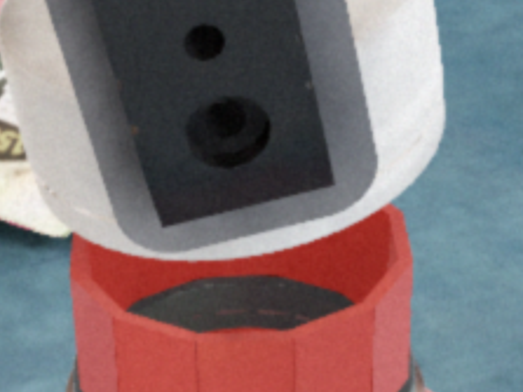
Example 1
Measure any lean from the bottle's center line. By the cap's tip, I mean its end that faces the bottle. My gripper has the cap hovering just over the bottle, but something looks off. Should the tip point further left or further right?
Further left.
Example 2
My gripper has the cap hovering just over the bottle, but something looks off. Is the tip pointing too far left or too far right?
Too far right.
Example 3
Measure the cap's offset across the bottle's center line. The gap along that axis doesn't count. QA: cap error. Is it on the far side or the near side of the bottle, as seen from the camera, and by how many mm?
Far side, 1.6 mm
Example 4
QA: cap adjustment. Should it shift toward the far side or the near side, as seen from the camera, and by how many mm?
Near side, 1.6 mm
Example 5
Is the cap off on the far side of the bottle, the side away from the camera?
Yes
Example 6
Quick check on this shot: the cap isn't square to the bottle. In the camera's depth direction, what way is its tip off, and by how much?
Away from the camera, 3.8°
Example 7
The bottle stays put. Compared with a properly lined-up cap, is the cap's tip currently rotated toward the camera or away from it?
The tip is rotated 3.8° away from the camera.
